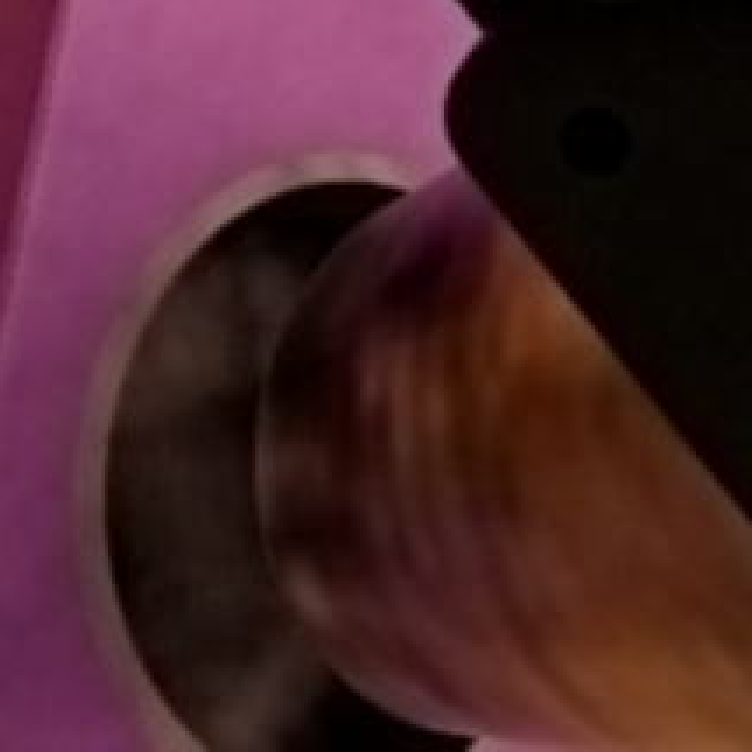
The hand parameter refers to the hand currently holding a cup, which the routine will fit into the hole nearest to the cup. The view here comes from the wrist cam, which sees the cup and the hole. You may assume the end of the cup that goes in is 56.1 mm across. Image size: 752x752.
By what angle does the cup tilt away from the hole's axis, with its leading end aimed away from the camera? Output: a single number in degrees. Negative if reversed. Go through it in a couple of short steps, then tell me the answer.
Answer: Leading end at (465, 448)
20 mm back along its center line: (592, 421)
If it were straight, that would be at (601, 418)
The difference has a component of 8.5 px nearer to the camera
At about 7.66 px/mm, that's 8.5 / 7.66 = 1.1 mm
Its tail end leans asin(1.1 / 20) = 3° that way, so its leading end points further from the camera
Final answer: +3
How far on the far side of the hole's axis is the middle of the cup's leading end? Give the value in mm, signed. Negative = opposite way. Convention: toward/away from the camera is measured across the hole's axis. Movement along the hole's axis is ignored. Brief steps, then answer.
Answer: Leading end at (465, 448), hole at (365, 470)
Gap along the axis ≈ 6.3 mm
Pushed straight in, it lands at (425, 457)
Its miss has a component of 61.9 px further from the camera
Scale that way ≈ 8.0 px/mm
Offset = 61.9 / 8.0 = 7.7 mm
Final answer: +7.7
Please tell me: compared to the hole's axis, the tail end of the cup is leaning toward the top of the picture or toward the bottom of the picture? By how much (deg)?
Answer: 0 deg
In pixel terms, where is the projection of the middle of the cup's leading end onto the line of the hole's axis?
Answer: (405, 462)
